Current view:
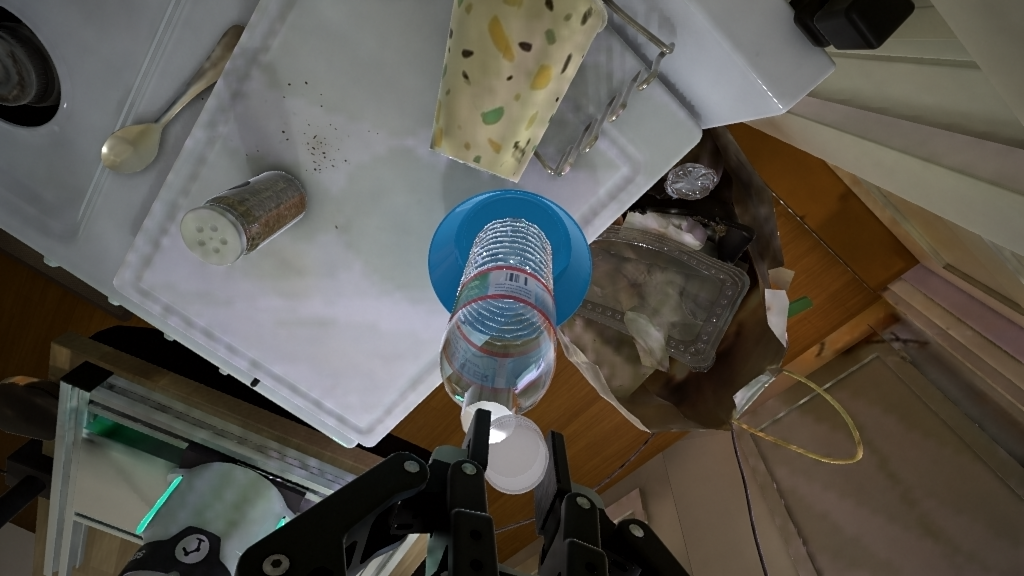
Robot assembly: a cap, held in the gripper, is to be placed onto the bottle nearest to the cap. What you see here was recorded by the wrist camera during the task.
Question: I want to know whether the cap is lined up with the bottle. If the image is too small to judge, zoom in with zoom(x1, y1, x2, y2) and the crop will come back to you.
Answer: zoom(420, 330, 620, 530)
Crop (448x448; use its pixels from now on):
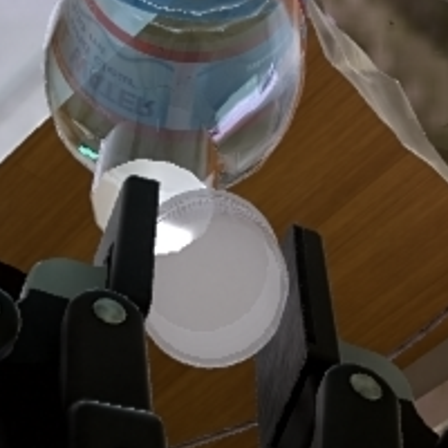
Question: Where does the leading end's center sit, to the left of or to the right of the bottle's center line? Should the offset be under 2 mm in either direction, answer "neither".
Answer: Right
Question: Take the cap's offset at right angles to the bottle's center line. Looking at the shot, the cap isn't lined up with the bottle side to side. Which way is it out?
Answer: Right
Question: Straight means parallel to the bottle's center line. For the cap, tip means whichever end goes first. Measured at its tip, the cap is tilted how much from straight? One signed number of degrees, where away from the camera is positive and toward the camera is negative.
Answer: +31°
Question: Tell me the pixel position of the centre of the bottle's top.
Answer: (152, 207)
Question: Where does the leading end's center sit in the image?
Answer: (204, 265)
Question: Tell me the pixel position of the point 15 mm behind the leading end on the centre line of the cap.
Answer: (214, 291)
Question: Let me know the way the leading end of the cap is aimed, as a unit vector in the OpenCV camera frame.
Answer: [-0.12, 0.04, 0.99]
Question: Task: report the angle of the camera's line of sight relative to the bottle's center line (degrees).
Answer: 44 deg
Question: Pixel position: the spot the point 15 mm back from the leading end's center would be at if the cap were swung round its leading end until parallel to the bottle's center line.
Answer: (198, 331)
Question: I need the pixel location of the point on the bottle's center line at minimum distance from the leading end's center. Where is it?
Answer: (143, 261)
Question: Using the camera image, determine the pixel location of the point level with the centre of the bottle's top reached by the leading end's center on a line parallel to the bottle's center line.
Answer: (209, 211)
